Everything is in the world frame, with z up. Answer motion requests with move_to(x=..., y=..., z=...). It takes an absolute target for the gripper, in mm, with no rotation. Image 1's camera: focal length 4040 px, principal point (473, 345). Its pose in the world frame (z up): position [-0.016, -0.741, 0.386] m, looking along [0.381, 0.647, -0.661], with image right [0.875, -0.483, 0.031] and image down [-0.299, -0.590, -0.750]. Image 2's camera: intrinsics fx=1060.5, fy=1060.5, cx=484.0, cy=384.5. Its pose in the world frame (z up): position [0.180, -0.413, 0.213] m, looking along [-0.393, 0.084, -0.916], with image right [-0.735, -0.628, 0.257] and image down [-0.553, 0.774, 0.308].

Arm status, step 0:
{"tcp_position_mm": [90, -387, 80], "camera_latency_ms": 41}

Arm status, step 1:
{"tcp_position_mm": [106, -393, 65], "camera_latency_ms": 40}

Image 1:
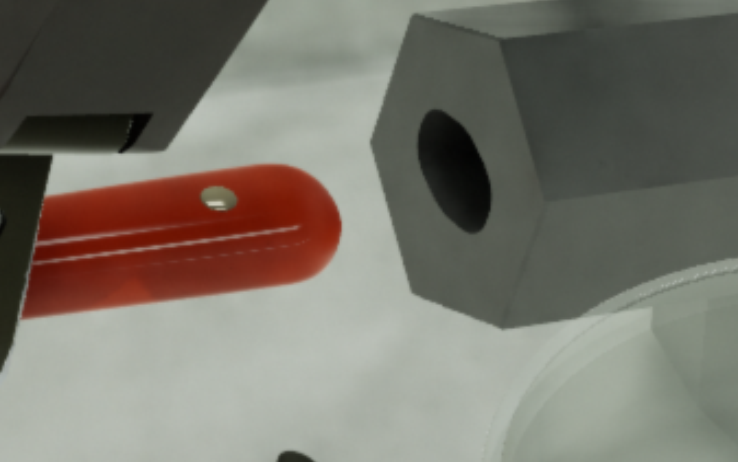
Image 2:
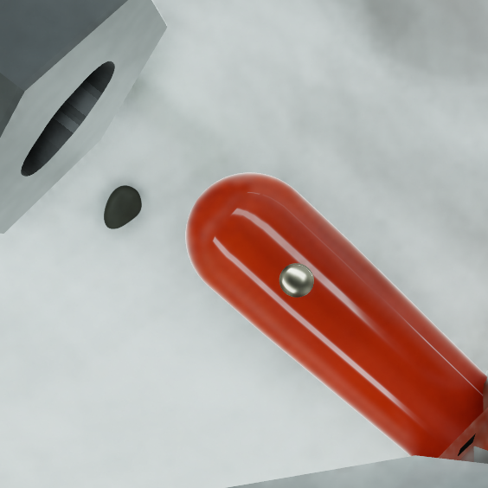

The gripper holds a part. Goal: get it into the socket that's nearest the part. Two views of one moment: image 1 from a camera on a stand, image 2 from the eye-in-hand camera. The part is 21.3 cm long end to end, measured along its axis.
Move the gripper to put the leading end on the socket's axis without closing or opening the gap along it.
move_to(x=106, y=-390, z=67)

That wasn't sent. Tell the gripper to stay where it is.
move_to(x=106, y=-393, z=65)
